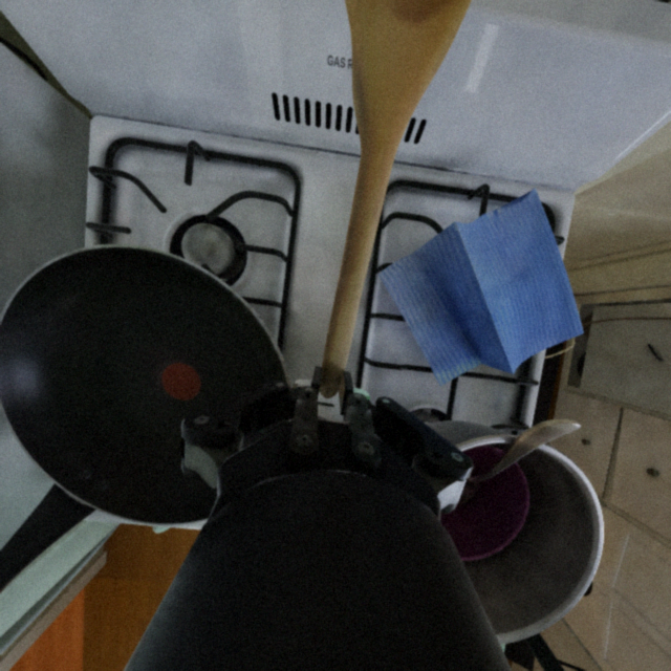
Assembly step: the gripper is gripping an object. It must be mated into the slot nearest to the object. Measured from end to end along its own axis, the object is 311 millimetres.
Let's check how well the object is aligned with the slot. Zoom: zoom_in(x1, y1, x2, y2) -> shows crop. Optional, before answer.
zoom_in(280, 320, 390, 430)
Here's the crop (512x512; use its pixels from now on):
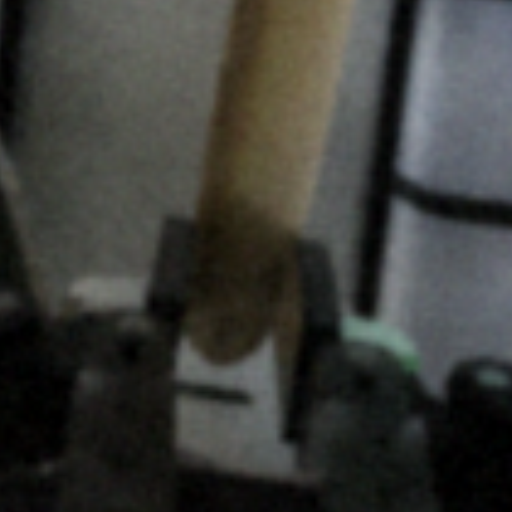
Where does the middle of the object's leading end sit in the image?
[219, 356]
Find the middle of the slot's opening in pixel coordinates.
[200, 391]
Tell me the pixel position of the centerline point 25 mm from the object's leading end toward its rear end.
[239, 254]
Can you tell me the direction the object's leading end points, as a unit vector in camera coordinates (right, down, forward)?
[-0.17, 0.90, 0.41]
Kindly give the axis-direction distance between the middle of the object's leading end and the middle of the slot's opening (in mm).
6.9
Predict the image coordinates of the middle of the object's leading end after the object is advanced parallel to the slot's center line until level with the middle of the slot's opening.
[213, 389]
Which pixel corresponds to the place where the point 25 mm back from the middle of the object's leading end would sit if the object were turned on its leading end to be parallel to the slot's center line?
[242, 235]
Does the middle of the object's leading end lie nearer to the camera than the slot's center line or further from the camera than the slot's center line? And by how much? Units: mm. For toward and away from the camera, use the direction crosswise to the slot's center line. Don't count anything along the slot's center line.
Hard to tell from this view: somewhere between 4.0 mm nearer and 6.0 mm further. A closer look or another angle would help.
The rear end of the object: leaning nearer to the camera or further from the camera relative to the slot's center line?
Nearer
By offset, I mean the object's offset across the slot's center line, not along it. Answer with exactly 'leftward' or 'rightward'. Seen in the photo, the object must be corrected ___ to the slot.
leftward
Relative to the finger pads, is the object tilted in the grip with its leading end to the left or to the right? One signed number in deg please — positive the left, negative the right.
0
